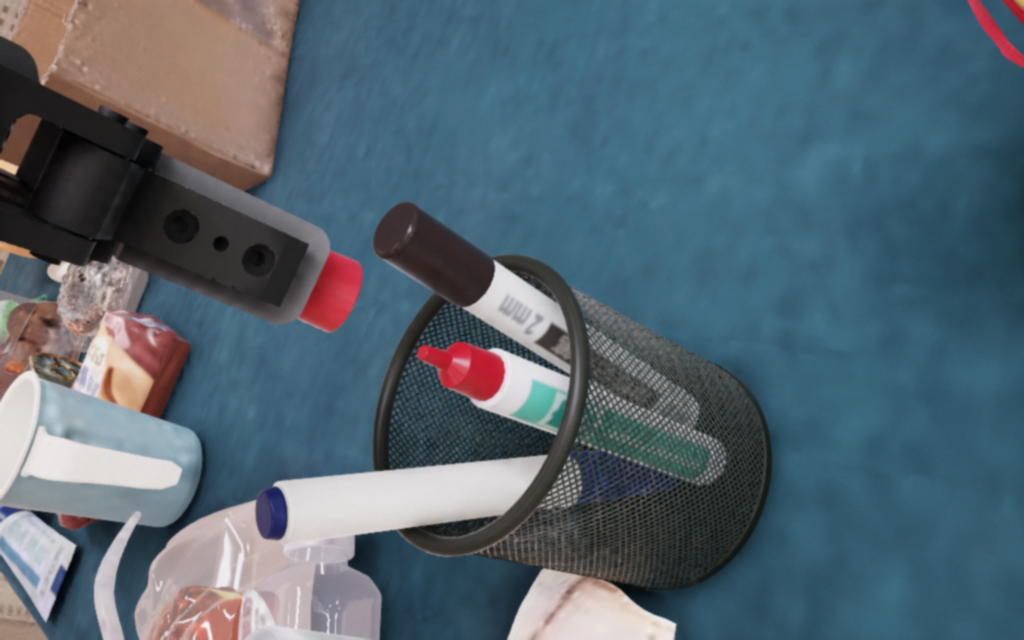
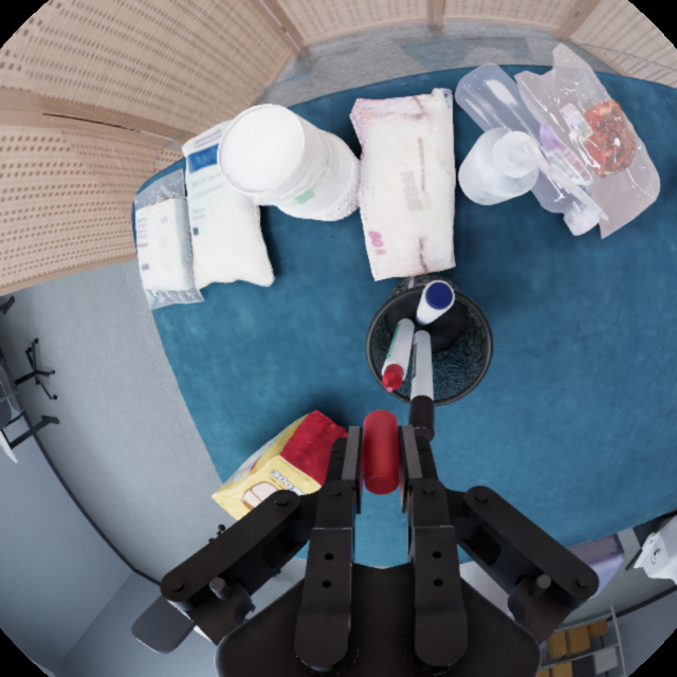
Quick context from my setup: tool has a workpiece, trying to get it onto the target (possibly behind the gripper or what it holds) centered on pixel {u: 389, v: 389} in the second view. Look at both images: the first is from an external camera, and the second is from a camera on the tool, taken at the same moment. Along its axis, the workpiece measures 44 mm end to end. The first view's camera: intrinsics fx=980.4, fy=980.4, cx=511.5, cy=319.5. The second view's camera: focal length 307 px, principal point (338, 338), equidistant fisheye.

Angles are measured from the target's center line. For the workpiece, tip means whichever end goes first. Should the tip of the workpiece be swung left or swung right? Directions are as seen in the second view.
It should be swung right.
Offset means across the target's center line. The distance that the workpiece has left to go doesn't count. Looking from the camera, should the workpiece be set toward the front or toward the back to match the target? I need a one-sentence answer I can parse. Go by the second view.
It should be set toward the front.
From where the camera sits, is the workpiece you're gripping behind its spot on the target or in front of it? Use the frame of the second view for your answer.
Behind
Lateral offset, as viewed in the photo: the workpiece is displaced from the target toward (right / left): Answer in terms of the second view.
Left
